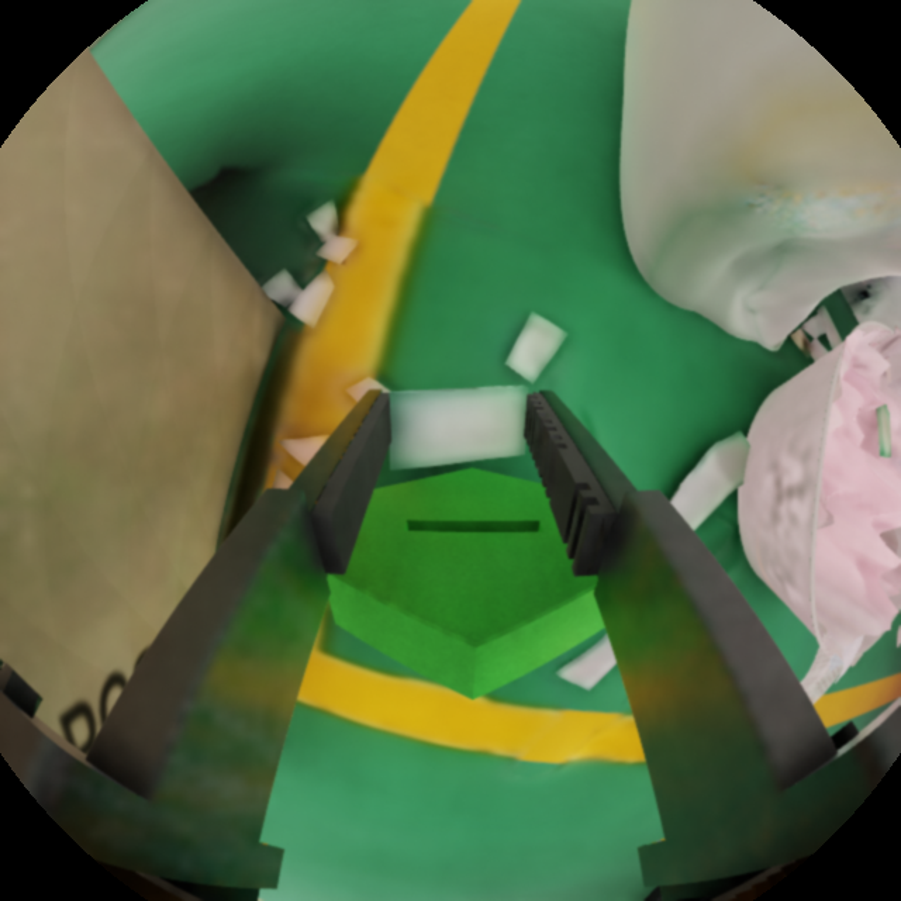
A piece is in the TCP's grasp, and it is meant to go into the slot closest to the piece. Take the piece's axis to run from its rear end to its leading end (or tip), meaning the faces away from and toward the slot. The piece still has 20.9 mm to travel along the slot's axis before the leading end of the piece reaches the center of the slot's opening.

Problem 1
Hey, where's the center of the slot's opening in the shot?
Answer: (473, 526)

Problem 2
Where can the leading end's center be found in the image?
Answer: (458, 462)

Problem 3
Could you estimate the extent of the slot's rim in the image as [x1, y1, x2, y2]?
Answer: [404, 519, 543, 531]

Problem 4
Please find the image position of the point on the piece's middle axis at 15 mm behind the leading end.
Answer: (458, 409)

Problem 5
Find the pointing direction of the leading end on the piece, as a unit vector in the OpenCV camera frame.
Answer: [0.01, 0.93, 0.36]

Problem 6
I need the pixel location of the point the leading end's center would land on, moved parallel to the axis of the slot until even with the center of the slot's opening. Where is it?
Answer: (458, 526)

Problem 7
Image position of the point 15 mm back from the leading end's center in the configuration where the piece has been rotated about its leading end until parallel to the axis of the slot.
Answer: (458, 409)

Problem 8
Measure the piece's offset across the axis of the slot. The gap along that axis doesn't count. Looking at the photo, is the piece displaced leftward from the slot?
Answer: Yes

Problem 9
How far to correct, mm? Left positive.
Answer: -4.5 mm

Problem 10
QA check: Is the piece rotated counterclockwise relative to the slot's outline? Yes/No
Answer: Yes

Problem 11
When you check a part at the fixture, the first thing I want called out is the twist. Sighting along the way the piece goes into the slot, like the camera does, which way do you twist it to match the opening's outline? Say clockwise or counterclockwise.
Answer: clockwise

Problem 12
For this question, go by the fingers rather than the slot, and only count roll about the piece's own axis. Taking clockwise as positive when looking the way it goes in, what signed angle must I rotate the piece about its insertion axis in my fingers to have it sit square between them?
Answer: 11.7°

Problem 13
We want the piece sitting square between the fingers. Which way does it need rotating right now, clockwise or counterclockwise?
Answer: It needs rotating clockwise, by 11.7°.
